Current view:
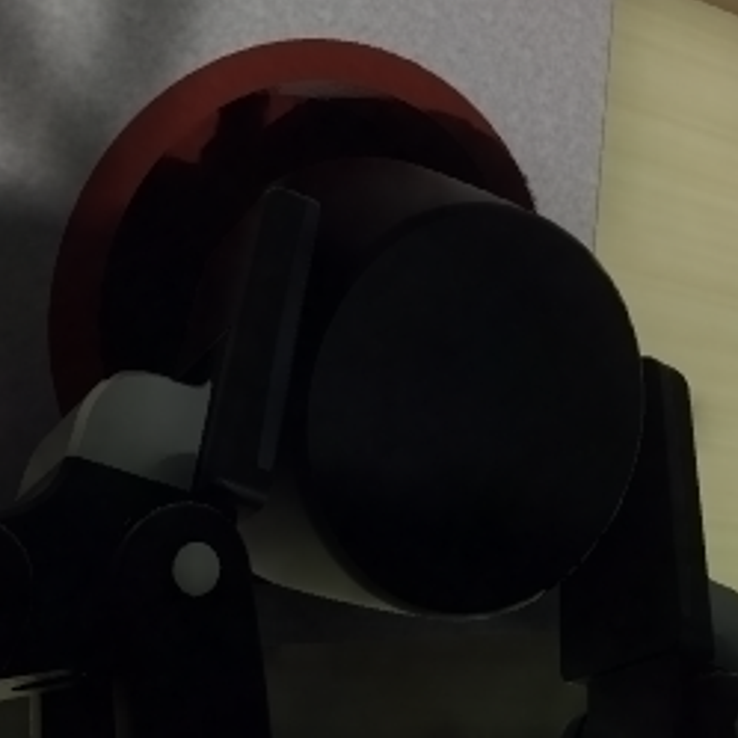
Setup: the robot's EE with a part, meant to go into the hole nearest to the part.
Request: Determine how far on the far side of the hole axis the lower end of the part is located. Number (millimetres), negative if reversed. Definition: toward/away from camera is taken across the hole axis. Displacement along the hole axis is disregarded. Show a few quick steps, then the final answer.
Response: Leading end at [363, 365], hole at [327, 300]
Gap along the axis ≈ 1.8 mm
Pushed straight in, it lands at [359, 364]
Its miss has a component of 46.4 px further from the camera
Scale that way ≈ 6.11 px/mm
Offset = 46.4 / 6.11 = 7.6 mm
Answer: 7.6

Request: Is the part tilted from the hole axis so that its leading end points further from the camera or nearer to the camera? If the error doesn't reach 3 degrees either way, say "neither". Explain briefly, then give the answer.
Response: Leading end at [363, 365]
30 mm back along its center line: [457, 395]
If it were straight, that would be at [460, 394]
The difference has a component of 2.9 px nearer to the camera
At about 6.99 px/mm, that's 2.9 / 6.99 = 0.4 mm
Its back end leans asin(0.4 / 30) = 1° that way, so its leading end points further from the camera
Answer: neither

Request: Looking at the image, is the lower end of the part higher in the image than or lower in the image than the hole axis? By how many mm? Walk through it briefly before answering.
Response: Leading end at [363, 365], hole at [327, 300]
Gap along the axis ≈ 1.8 mm
Pushed straight in, it lands at [359, 364]
Its miss has a component of 55.0 px toward the bottom of the picture
Scale that way ≈ 6.95 px/mm
Offset = 55.0 / 6.95 = 7.9 mm
Answer: 7.9 mm lower
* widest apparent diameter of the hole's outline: 460 px
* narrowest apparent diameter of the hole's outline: 411 px
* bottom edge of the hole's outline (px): [266, 535]
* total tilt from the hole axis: 1 degree
